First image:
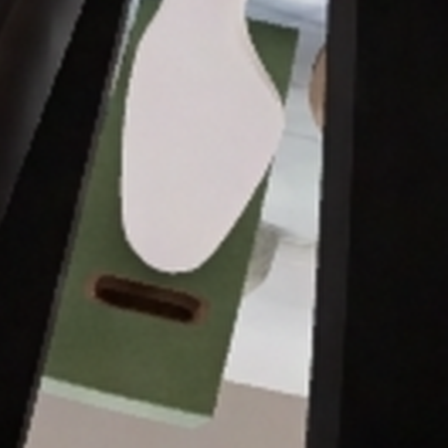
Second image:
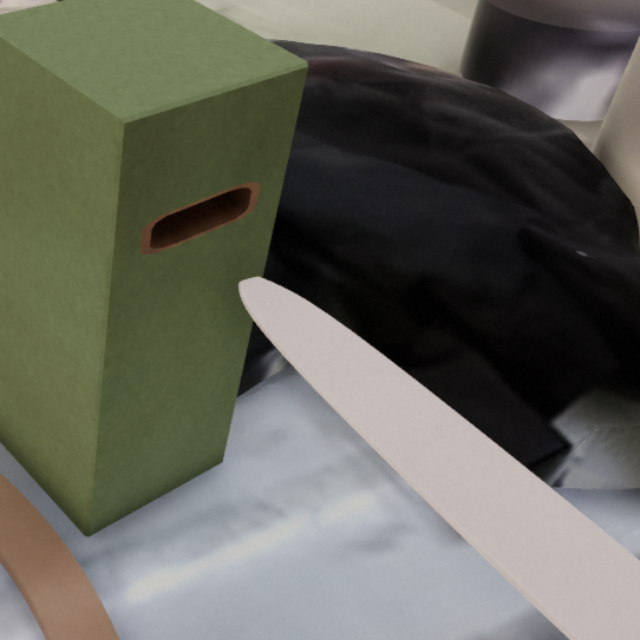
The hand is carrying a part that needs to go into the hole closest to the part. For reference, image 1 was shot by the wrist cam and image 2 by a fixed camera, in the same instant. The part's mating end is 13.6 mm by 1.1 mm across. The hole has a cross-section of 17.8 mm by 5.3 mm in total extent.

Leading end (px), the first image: [157, 265]
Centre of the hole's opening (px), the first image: [147, 298]
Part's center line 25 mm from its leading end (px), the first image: [172, 214]
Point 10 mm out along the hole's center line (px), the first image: [151, 289]
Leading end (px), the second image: [248, 281]
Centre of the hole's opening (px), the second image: [202, 217]
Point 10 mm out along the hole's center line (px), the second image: [253, 254]
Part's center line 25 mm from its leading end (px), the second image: [389, 404]
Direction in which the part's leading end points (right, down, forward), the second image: [-0.61, -0.64, 0.47]
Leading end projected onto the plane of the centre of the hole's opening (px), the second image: [198, 243]
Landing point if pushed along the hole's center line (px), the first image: [152, 276]

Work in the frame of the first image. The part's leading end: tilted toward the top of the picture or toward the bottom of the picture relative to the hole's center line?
Down

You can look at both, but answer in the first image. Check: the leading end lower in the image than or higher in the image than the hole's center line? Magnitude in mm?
4.2 mm higher

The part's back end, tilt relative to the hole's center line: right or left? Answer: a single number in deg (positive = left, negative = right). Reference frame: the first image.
-1

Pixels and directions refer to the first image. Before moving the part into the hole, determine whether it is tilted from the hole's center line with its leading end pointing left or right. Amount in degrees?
1° left

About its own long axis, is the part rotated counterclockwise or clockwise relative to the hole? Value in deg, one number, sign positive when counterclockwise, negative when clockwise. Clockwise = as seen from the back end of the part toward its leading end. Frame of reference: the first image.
-12

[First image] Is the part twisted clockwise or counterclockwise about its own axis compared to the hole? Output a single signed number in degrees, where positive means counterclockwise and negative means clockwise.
-12

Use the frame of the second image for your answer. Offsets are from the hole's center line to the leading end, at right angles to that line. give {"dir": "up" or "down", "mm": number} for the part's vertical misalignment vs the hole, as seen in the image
{"dir": "down", "mm": 3.1}

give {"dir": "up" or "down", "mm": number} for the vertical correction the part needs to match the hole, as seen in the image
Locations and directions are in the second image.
{"dir": "up", "mm": 3.1}
